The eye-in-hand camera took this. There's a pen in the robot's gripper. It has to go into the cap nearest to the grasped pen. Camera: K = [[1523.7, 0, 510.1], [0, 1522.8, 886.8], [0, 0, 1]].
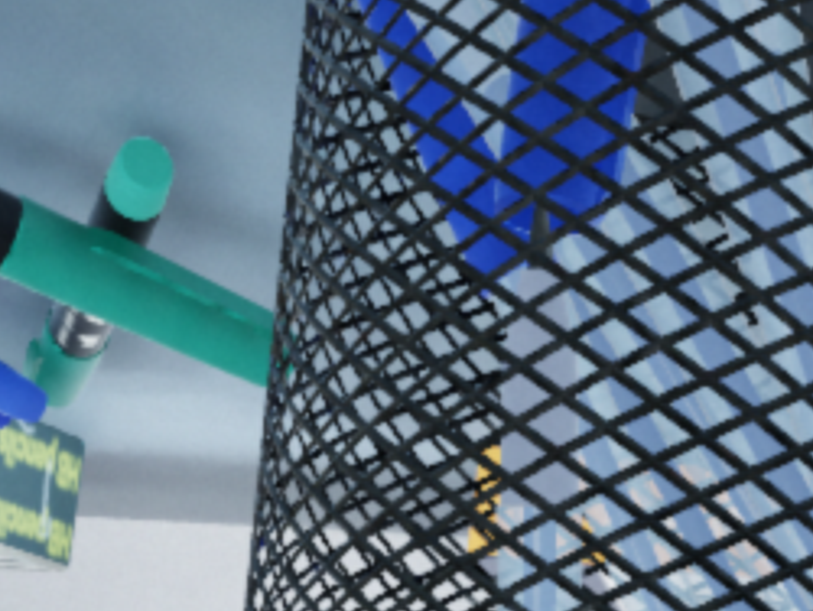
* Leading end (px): [540, 192]
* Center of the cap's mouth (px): [545, 218]
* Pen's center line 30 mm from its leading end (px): [539, 563]
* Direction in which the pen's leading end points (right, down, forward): [0.00, -0.96, -0.29]
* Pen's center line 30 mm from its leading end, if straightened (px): [492, 556]
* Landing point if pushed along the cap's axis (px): [543, 171]

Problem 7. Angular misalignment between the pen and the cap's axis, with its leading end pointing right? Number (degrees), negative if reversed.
-8

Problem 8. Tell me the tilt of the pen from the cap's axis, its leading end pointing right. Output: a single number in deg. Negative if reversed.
-8

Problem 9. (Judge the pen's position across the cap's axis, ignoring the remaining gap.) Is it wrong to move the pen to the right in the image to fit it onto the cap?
No

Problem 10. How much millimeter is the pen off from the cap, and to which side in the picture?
0.7 mm to the left

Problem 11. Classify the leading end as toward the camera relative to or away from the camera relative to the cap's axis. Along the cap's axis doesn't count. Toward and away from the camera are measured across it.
Toward

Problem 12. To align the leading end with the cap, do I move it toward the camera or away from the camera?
Away

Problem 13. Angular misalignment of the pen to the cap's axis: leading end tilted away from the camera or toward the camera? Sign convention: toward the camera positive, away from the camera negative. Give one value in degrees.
14
